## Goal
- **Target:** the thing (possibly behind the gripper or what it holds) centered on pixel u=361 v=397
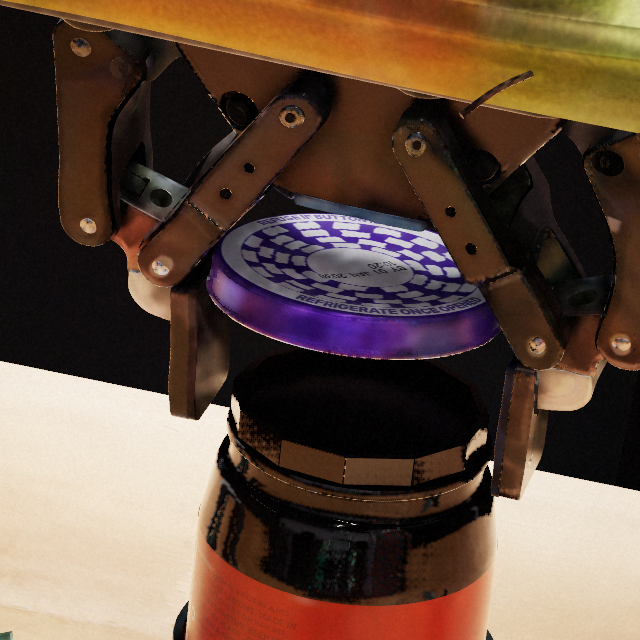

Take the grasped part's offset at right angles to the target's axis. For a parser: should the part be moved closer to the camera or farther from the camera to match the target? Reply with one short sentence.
It should be moved farther from the camera.
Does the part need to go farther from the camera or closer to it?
Farther from the camera, by 11 mm.
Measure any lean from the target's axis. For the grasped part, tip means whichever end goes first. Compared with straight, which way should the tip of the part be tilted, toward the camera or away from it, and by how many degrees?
Away from the camera, 3.7°
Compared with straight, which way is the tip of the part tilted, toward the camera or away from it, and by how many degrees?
Toward the camera, 3.7°
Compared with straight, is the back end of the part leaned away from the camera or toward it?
Away from the camera
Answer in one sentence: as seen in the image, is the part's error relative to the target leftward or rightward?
Its error is leftward.
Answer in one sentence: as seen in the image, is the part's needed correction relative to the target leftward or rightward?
Its needed correction is rightward.
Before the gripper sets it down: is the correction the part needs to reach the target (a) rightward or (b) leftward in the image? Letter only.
a
